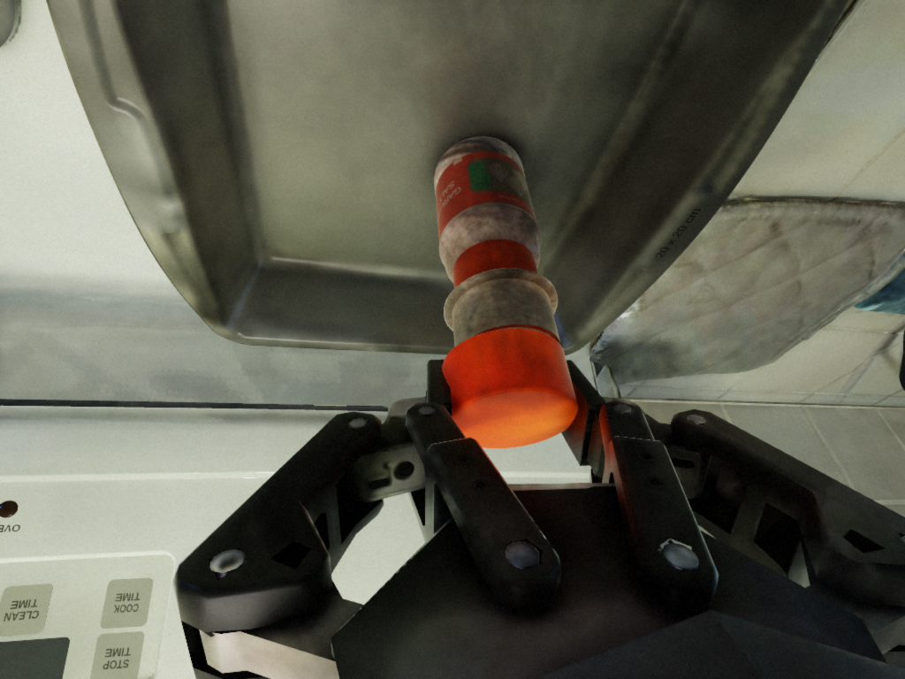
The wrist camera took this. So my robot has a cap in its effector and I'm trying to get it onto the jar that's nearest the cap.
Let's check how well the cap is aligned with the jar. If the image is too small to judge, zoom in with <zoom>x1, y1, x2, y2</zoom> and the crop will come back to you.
<zoom>350, 230, 600, 480</zoom>
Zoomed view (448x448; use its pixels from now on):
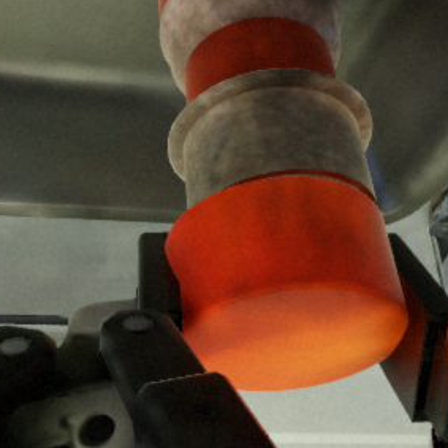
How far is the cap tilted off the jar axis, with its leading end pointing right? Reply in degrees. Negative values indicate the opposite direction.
+1
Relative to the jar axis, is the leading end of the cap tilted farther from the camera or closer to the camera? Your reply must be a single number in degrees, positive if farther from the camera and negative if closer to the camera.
0
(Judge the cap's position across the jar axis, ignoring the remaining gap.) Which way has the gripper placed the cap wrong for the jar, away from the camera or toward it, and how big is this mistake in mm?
Toward the camera, 2.4 mm.
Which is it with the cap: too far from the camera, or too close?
Too close to the camera, 2.4 mm.
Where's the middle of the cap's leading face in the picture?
(273, 242)
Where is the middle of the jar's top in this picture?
(283, 227)
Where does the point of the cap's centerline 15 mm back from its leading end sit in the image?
(284, 309)
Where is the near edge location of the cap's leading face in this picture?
(261, 178)
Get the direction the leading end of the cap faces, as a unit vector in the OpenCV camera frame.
[-0.07, -0.80, 0.59]
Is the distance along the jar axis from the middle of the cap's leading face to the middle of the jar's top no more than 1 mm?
No
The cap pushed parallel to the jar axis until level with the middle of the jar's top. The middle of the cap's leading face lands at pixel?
(270, 223)
